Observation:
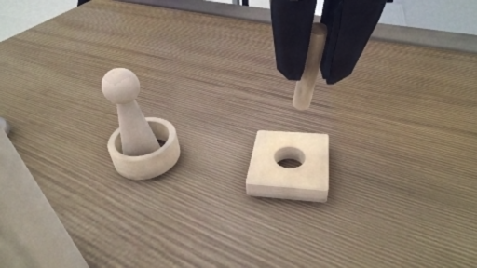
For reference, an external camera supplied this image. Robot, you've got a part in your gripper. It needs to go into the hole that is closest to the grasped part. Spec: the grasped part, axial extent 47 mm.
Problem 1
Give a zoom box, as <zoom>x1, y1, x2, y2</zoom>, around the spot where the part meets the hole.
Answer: <zoom>180, 30, 380, 230</zoom>
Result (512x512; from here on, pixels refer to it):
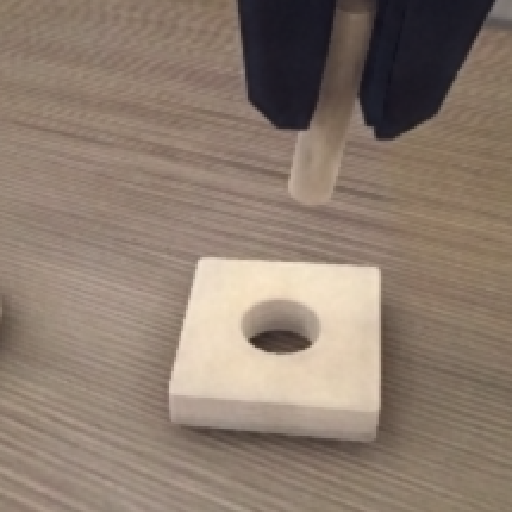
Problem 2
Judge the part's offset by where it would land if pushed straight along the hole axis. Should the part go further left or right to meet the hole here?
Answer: left
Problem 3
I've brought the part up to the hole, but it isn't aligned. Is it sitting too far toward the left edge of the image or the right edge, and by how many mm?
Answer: The right edge, 5 mm
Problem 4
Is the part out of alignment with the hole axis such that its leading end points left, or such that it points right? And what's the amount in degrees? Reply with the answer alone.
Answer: 7 deg left
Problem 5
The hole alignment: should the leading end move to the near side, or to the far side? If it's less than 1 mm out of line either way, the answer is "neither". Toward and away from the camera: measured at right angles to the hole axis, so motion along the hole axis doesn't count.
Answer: near side
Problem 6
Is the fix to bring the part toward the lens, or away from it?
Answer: Toward the lens, 6 mm.
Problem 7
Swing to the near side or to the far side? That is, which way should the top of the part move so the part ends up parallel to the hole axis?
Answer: far side
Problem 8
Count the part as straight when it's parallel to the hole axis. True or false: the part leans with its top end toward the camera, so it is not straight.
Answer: True
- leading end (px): (309, 191)
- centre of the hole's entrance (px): (280, 324)
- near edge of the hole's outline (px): (279, 352)
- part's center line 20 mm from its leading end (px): (326, 117)
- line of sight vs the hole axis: 47 deg
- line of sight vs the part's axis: 44 deg
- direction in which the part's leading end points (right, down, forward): [-0.02, 0.62, 0.78]
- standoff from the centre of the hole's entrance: 32 mm
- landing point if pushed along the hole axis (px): (303, 308)
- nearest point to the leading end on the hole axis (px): (285, 206)
